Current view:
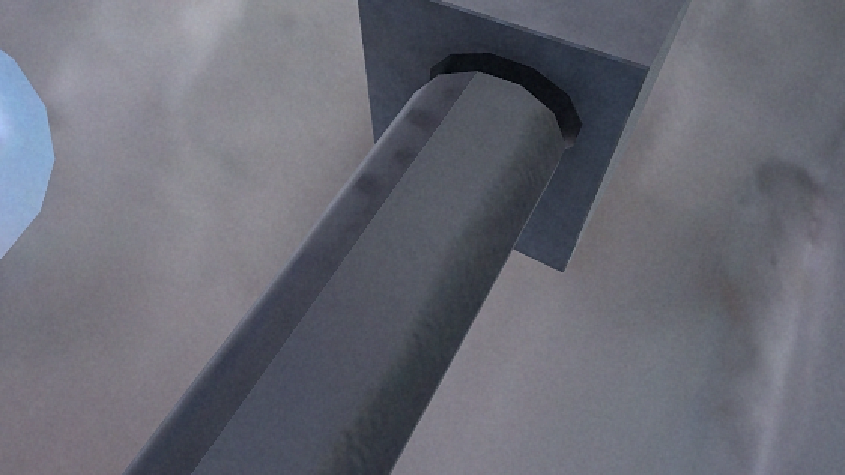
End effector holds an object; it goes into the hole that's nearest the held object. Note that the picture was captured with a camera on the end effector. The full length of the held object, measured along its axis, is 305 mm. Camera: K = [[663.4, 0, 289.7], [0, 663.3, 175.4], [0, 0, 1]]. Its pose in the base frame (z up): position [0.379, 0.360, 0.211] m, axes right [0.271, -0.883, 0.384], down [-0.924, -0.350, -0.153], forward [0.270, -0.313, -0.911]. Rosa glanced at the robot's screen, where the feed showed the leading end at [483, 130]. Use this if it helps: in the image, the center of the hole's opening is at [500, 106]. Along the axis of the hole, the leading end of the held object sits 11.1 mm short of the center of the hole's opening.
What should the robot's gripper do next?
Tilt the object's tail end 11° farther from the camera, pivoting on its leading end. Shift the object 0.37 cm farther from the camera. Then guide it straight in.
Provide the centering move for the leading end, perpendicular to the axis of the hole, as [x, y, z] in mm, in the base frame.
[-0.6, -1.7, -3.3]
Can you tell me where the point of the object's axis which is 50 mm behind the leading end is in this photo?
[387, 282]
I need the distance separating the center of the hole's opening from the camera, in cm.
17.7 cm
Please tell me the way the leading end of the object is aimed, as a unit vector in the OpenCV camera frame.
[0.54, -0.65, 0.53]
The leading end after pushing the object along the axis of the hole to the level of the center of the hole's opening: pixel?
[503, 97]
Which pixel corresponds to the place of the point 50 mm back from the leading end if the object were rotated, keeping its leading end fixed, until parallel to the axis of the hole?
[378, 298]
